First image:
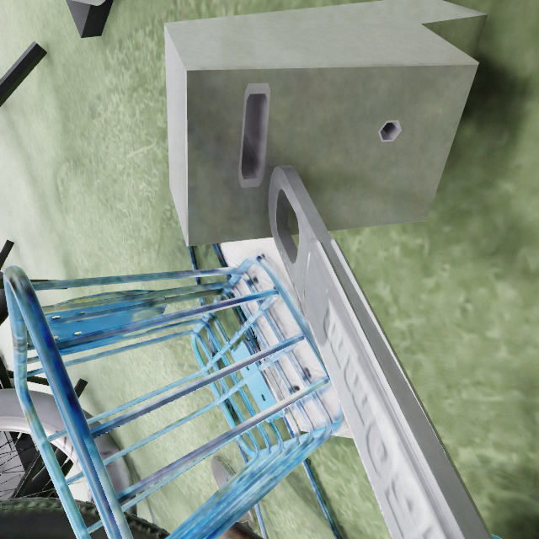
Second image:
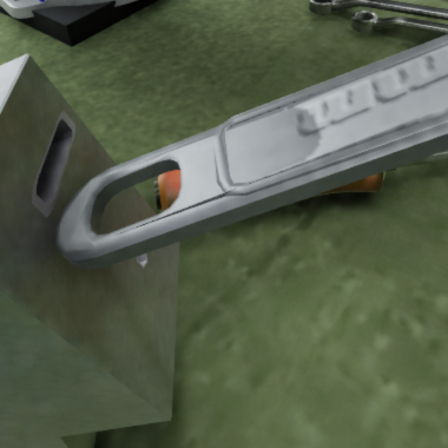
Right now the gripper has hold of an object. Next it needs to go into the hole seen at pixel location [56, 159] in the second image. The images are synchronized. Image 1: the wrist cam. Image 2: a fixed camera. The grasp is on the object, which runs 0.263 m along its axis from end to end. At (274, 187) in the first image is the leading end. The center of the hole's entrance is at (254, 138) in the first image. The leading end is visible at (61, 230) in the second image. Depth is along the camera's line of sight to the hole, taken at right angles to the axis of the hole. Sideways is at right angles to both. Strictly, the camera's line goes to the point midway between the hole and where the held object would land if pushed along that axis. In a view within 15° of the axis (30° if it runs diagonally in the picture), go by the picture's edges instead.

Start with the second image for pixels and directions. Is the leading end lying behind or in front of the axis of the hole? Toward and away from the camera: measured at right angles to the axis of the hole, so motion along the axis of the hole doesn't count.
in front
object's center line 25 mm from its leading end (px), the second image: (160, 194)

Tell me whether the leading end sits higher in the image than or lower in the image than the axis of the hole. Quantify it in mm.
15.8 mm lower

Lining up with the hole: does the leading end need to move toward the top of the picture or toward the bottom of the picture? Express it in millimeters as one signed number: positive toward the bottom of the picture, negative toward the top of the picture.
-15.8
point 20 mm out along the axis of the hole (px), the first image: (275, 176)
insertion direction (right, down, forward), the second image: [-0.90, 0.31, 0.30]
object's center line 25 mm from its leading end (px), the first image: (298, 237)
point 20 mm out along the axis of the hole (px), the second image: (129, 133)
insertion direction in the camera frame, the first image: [-0.28, -0.64, 0.72]
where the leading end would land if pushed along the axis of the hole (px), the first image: (274, 186)
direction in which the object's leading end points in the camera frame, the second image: [-0.88, 0.36, 0.31]

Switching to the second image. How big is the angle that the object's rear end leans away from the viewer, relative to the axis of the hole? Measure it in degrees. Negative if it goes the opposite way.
-1.2
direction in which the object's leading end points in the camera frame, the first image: [-0.23, -0.63, 0.74]
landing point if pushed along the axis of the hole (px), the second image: (59, 231)

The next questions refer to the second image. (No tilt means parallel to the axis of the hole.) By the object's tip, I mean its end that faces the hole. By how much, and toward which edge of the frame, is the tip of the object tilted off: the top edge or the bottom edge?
2.8° toward the bottom edge

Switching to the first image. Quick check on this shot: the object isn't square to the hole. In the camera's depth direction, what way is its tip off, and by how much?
Away from the camera, 2.2°
